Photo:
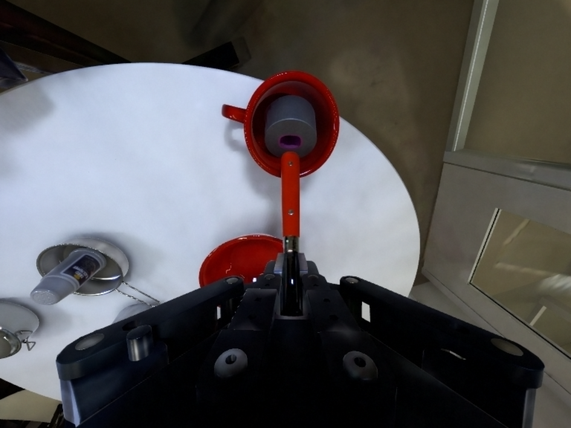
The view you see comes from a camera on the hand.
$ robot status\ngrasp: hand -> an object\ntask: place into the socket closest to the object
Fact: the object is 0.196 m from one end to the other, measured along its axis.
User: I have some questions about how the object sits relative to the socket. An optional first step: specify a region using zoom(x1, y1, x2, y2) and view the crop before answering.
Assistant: zoom(240, 120, 340, 220)
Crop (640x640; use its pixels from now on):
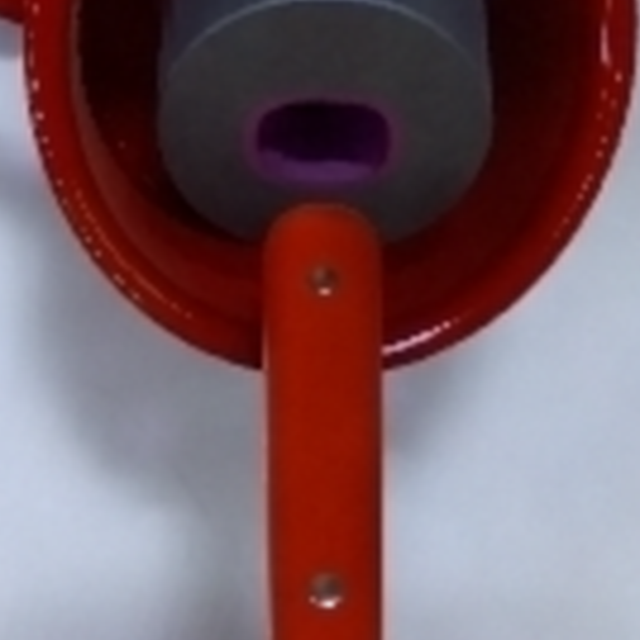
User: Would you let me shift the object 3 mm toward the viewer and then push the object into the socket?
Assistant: Yes. It's already straight, so go ahead.
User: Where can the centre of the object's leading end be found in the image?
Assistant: (320,214)
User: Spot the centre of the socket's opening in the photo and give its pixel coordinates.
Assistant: (322,143)
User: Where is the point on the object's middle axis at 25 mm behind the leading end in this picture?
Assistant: (322,345)
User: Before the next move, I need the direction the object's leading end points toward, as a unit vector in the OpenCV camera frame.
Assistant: [0.00, -0.91, 0.42]
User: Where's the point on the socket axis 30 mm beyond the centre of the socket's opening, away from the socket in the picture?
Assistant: (322,295)
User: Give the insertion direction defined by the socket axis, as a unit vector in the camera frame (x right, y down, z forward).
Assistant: [0.01, -0.91, 0.41]
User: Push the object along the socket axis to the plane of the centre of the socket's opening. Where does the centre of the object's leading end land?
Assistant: (320,157)
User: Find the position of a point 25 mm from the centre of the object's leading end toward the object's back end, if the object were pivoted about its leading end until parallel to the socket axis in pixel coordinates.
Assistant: (320,345)
